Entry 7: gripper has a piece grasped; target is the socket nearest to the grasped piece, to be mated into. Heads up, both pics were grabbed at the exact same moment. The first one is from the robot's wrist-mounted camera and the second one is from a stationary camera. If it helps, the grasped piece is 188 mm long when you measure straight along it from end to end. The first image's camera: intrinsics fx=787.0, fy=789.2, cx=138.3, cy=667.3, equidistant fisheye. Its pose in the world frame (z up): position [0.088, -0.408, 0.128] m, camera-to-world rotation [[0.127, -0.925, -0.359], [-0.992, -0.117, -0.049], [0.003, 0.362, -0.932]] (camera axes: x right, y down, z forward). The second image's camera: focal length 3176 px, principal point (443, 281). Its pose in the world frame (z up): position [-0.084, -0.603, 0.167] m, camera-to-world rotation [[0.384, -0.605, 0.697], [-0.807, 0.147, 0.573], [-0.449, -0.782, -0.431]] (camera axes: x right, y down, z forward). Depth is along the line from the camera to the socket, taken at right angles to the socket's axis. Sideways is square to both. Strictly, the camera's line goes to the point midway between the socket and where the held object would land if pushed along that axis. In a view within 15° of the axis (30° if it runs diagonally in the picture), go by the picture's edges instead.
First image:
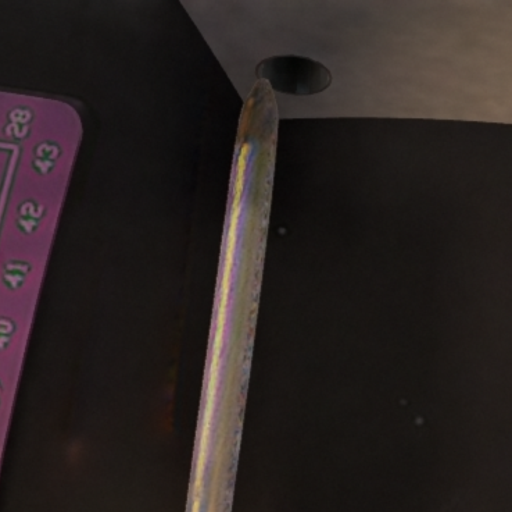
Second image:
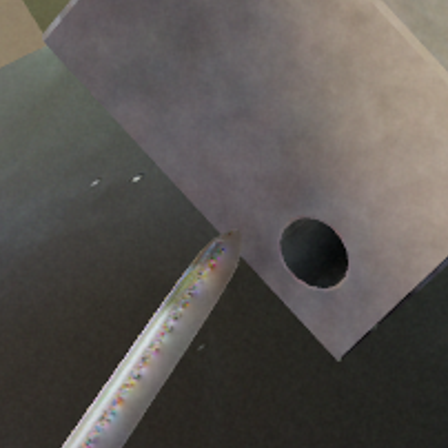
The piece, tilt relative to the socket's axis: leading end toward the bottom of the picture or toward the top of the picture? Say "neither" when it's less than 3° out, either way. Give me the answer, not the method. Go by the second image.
up

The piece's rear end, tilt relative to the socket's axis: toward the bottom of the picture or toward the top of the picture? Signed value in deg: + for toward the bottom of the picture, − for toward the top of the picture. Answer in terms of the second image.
12.4

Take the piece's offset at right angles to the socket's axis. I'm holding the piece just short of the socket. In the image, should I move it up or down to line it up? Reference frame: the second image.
down

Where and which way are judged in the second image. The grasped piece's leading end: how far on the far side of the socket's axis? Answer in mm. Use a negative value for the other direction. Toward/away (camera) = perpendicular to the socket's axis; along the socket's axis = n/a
2

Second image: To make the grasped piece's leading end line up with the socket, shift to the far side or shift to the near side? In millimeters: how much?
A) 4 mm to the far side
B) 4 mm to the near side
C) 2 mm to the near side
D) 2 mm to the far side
C
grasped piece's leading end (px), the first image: (263, 78)
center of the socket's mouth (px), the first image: (293, 75)
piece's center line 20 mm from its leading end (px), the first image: (238, 263)
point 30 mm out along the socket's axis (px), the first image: (269, 325)
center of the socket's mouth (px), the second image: (313, 252)
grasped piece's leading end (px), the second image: (237, 232)
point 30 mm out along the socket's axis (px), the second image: (142, 394)
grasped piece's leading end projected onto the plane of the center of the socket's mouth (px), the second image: (264, 211)
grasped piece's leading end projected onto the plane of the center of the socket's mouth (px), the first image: (267, 43)

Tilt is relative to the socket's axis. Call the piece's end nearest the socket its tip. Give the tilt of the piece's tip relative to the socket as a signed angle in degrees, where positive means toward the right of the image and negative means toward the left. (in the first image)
+2.1°

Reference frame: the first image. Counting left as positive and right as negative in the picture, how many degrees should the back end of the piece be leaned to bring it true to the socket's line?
-2.1°
